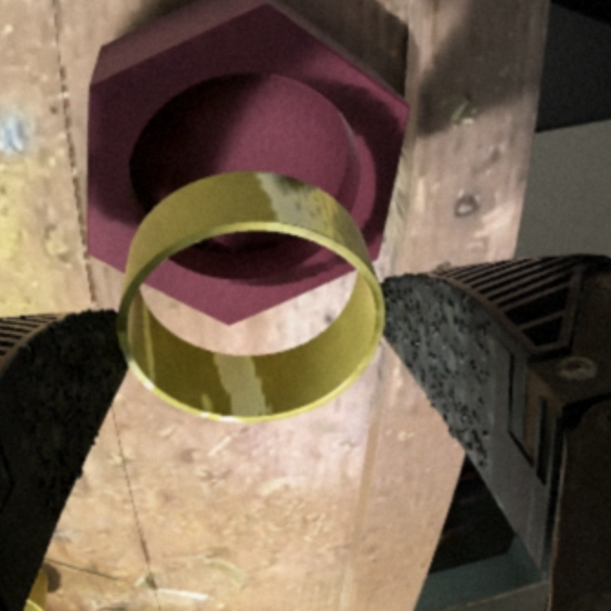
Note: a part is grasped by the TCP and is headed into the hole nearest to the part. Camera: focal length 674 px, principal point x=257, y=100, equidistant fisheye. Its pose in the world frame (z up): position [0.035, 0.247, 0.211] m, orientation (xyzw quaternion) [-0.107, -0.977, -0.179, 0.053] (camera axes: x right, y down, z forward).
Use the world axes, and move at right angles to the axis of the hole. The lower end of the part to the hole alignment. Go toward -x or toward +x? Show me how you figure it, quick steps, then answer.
Move to the right ≈ 4.6 mm, along [-1.00, -0.01, 0.00]
Move further from the camera ≈ -9.0 mm, along [-0.01, 1.00, 0.00]
x: 4.6 × -1.0 + -9.0 × -0.01 = -4.5 mm
Final answer: -x
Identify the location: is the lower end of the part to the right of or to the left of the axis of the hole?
left
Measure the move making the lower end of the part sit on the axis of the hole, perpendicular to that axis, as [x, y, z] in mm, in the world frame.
[-4.5, -9.1, 0.0]
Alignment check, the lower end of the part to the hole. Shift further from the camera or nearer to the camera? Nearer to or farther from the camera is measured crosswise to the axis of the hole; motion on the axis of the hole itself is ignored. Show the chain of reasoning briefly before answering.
Leading end at x=248, y=273, hole at x=246, y=183
Gap along the axis ≈ 23.5 mm
Pushed straight in, it lands at x=235, y=219
Its miss has a component of 32.4 px further from the camera
Scale that way ≈ 3.58 px/mm
Offset = 32.4 / 3.58 = 9.1 mm
Final answer: nearer
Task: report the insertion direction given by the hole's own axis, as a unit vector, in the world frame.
[0.00, 0.00, -1.00]
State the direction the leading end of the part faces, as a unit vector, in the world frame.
[-0.09, -0.01, -1.00]
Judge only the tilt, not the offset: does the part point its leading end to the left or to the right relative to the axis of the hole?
right
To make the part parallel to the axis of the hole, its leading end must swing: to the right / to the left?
left
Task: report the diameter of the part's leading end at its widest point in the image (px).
239
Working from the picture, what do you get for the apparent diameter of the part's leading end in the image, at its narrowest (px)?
188
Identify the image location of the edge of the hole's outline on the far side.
x=269, y=277
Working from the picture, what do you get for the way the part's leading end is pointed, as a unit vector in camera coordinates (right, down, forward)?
[-0.06, -0.37, 0.93]
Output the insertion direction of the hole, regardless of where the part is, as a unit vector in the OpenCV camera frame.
[-0.14, -0.34, 0.93]
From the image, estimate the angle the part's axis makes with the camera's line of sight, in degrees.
36
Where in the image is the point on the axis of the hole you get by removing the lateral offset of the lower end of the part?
x=260, y=234
